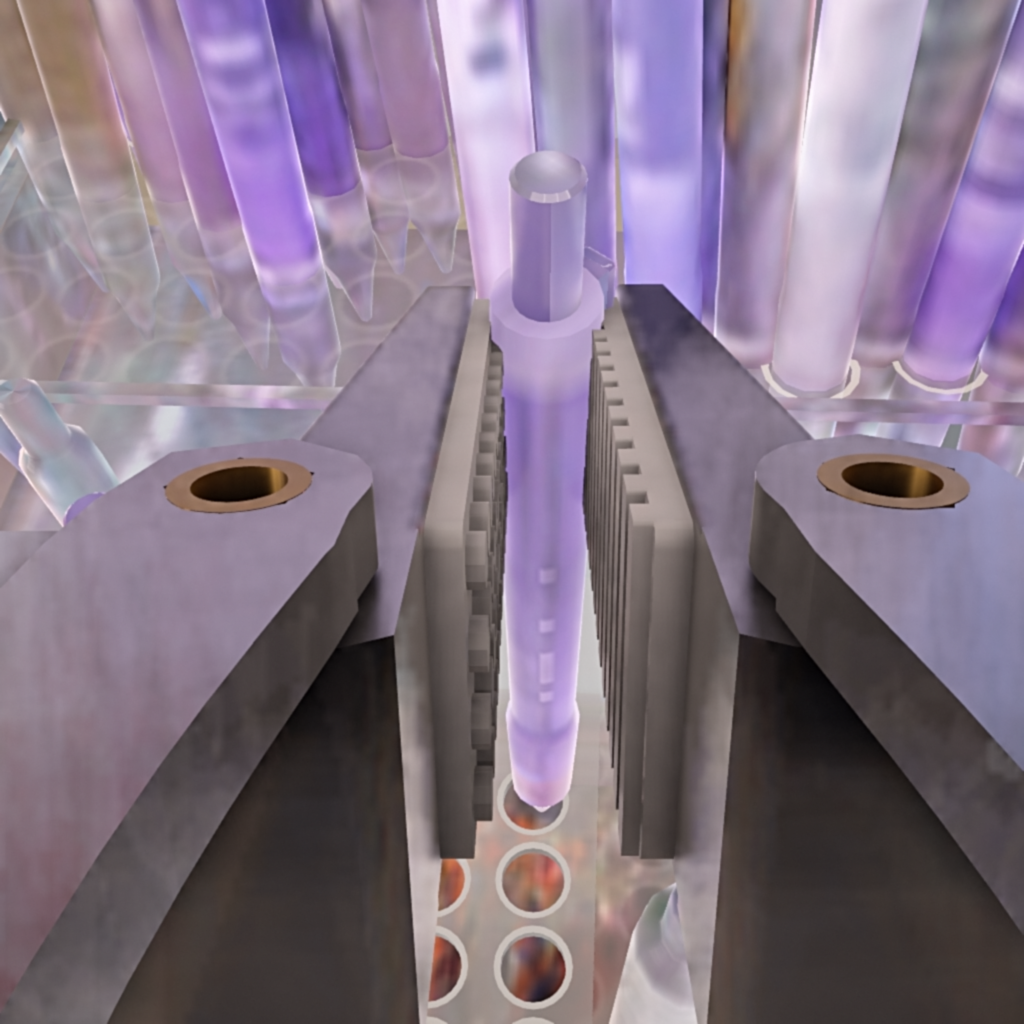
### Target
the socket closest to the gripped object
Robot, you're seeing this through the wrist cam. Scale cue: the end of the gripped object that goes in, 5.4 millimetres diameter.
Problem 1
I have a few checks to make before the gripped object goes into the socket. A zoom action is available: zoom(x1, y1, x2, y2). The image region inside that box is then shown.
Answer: zoom(460, 740, 610, 890)
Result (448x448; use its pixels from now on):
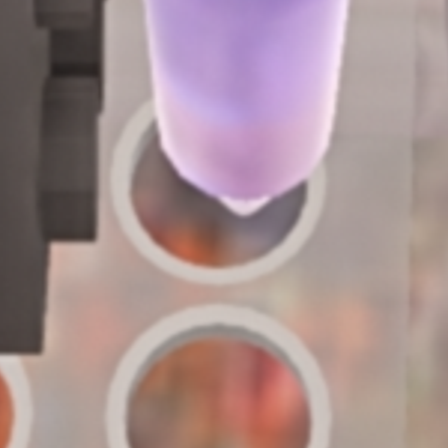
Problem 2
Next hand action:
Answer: It's lined up and straight, so guide it straight in.
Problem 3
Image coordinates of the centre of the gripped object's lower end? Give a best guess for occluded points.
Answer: (243, 204)
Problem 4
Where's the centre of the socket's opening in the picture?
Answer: (218, 178)
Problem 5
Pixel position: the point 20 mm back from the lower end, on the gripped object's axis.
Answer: (245, 91)
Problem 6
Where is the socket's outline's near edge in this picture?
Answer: (221, 267)
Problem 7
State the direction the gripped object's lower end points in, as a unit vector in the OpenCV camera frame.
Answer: [0.02, 0.56, 0.83]
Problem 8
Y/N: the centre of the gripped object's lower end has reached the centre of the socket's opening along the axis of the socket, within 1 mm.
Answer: Yes
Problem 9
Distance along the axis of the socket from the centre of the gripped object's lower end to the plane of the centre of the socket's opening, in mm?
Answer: 1 mm
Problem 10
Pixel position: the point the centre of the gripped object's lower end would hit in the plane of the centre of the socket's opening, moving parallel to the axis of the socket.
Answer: (244, 208)
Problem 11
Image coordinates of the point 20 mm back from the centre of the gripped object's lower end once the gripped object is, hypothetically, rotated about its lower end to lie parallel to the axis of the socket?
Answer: (241, 83)
